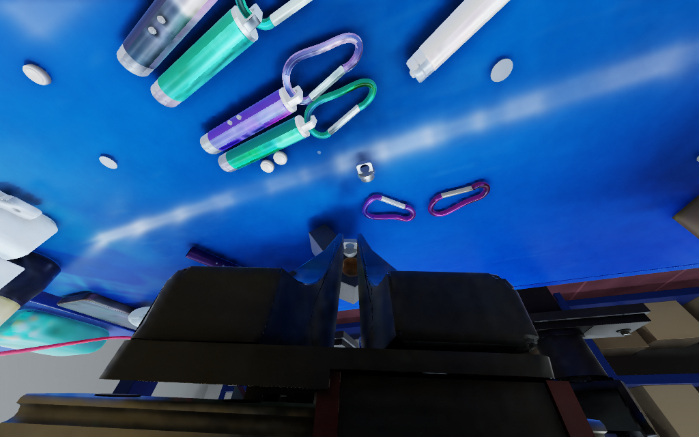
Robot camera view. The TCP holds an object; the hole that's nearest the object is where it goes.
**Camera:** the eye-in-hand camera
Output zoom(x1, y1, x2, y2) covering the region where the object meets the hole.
zoom(280, 210, 380, 310)
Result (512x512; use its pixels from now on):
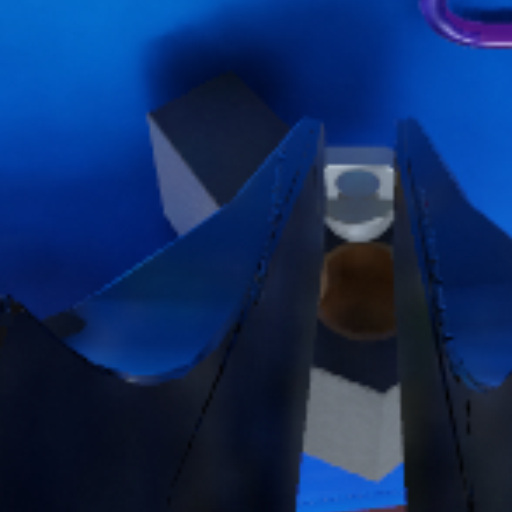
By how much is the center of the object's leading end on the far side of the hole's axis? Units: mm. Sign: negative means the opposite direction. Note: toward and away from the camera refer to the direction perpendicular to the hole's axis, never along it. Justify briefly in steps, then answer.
Leading end at (358,214), hole at (366,289)
Gap along the axis ≈ 13.4 mm
Pushed straight in, it lands at (356,265)
Its miss has a component of 23.3 px farther from the camera
Scale that way ≈ 5.65 px/mm
Offset = 23.3 / 5.65 = 4.1 mm
Answer: 4.1
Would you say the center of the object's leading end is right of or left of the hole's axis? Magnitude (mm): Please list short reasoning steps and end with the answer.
Leading end at (358,214), hole at (366,289)
Gap along the axis ≈ 13.4 mm
Pushed straight in, it lands at (356,265)
Its miss has a component of 11.4 px left
Scale that way ≈ 6.47 px/mm
Offset = 11.4 / 6.47 = 1.8 mm
Answer: 1.8 mm left
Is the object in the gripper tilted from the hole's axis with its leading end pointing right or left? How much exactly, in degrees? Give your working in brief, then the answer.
Leading end at (358,214)
10 mm back along its center line: (358,171)
If it were straight, that would be at (360,172)
The difference has a component of 2.6 px left
At about 7.12 px/mm, that's 2.6 / 7.12 = 0.4 mm
Its rear end leans asin(0.4 / 10) = 2° that way, so its leading end points right
Answer: 2° right
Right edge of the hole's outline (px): (416,291)
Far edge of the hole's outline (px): (368,246)
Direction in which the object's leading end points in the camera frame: [0.01, 0.71, 0.71]
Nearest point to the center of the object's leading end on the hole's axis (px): (369,239)
